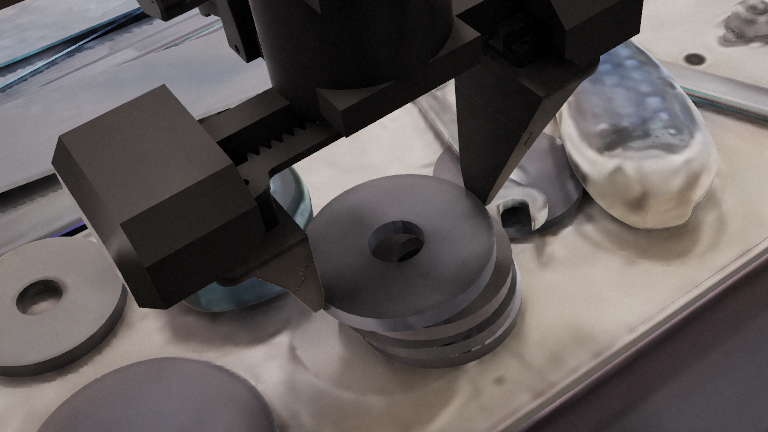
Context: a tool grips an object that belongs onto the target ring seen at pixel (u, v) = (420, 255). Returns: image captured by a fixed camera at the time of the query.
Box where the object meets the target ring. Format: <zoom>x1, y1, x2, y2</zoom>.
<zoom>230, 72, 590, 432</zoom>
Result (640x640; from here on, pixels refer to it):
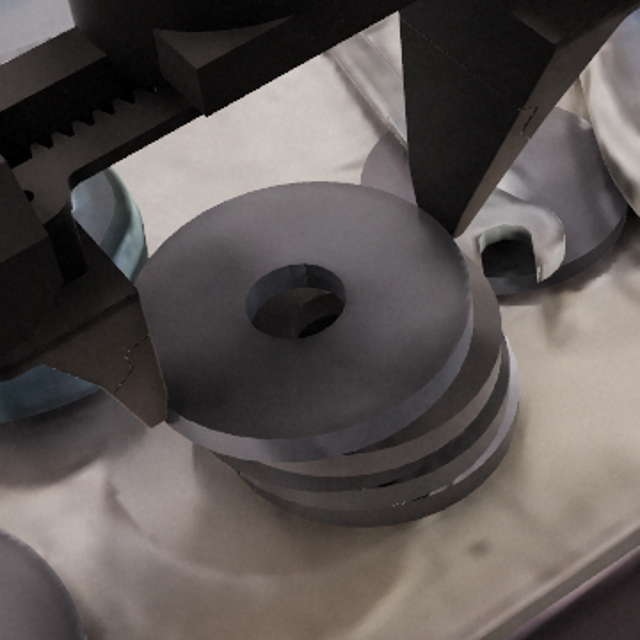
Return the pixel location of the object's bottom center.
[300, 324]
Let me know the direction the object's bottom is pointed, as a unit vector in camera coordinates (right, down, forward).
[0.15, 0.70, 0.70]
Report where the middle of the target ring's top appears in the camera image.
[339, 326]
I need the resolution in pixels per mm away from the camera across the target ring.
3.2
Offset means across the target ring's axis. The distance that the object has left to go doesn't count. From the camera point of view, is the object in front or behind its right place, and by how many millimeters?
In front, 14.2 mm
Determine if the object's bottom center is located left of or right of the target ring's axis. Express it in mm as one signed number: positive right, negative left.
-8.5
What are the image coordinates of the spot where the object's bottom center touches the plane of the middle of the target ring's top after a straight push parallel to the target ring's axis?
[306, 376]
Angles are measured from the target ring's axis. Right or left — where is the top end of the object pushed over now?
It is pushed over to the left.
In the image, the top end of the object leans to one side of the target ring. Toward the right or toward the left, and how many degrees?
Toward the left, 4°
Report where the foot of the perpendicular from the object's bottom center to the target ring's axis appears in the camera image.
[334, 273]
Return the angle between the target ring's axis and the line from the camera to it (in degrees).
42°
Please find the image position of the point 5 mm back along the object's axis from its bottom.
[297, 308]
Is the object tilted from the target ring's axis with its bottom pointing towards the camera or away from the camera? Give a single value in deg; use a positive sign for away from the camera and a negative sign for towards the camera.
0
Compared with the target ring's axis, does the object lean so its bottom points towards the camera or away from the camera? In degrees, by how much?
0°
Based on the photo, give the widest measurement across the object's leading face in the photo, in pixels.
343 px
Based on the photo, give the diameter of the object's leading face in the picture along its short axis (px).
252 px
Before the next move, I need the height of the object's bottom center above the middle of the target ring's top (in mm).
17.4 mm
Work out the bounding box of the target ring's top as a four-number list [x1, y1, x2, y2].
[178, 213, 503, 455]
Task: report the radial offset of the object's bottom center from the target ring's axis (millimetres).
16.5 mm
